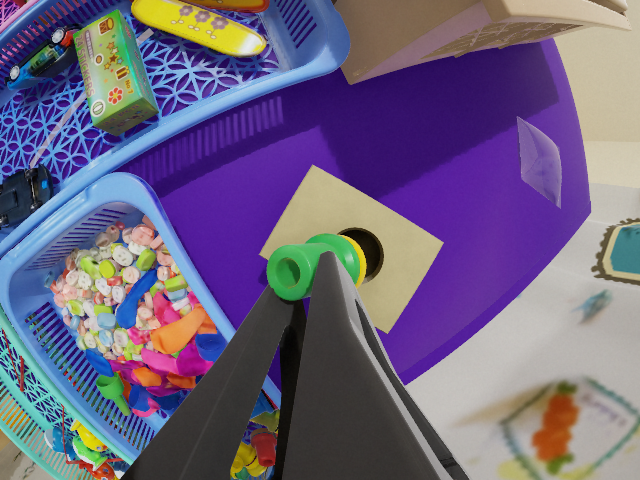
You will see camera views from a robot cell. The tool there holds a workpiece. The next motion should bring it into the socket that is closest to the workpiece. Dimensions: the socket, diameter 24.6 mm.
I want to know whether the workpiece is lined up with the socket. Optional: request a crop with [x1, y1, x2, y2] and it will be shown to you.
[280, 200, 420, 340]
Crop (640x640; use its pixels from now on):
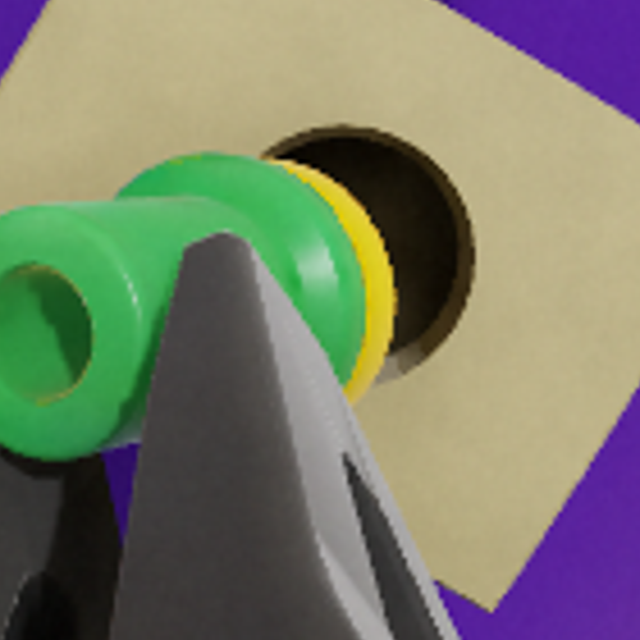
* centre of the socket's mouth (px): (343, 257)
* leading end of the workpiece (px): (263, 299)
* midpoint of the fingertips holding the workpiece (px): (138, 352)
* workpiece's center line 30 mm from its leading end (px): (45, 333)
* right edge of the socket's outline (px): (476, 257)
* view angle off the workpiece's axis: 26°
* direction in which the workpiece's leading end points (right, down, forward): [0.49, 0.01, 0.87]
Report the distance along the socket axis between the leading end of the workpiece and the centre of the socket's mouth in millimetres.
Unclear from nearly end-on: probably 16 to 29 mm. A look from the side would settle it.
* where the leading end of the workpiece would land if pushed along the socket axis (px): (276, 286)
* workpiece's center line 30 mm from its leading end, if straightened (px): (228, 336)
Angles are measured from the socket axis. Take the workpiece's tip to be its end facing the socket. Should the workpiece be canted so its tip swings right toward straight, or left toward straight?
Left
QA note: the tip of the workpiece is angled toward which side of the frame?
Right
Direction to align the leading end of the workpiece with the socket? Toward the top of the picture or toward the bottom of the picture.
up
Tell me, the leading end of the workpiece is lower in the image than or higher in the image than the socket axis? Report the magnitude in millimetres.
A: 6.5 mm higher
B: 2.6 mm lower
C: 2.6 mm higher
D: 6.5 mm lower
B
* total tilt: 22°
